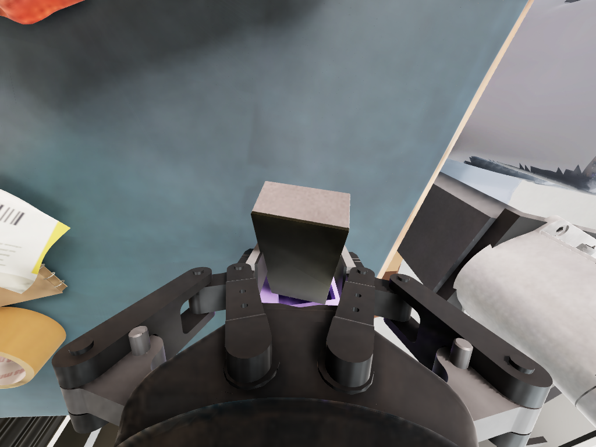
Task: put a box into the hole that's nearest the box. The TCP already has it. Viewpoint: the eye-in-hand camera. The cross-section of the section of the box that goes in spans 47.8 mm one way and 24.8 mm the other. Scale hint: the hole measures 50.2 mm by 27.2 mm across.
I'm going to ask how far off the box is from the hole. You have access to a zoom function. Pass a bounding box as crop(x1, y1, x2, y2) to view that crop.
crop(220, 180, 400, 360)
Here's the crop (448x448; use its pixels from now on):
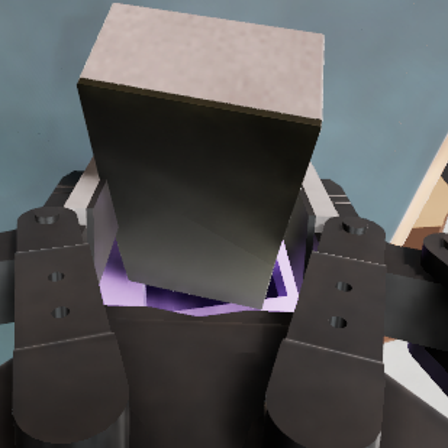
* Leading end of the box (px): (201, 261)
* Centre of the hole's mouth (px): (211, 267)
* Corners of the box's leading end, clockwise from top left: (146, 218), (271, 243), (262, 310), (128, 281)
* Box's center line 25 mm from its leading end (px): (202, 233)
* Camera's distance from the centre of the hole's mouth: 20.8 cm
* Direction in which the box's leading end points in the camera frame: [0.00, 0.60, 0.80]
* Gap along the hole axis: 1.4 mm
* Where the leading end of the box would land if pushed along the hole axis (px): (201, 263)

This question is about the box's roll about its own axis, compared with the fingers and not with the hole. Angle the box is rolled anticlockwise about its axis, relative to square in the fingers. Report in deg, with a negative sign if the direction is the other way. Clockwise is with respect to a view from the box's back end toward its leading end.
-10.4

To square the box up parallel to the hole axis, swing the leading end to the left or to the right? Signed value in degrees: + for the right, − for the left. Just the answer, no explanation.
1.0

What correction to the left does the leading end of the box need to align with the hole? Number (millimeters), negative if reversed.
-3.5

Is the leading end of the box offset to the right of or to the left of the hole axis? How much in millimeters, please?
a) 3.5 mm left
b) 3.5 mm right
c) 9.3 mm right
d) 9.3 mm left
a

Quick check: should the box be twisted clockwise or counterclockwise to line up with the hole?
counterclockwise

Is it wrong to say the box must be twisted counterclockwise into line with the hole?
No

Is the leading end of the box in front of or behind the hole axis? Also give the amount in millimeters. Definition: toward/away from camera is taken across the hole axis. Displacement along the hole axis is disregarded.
1.7 mm behind
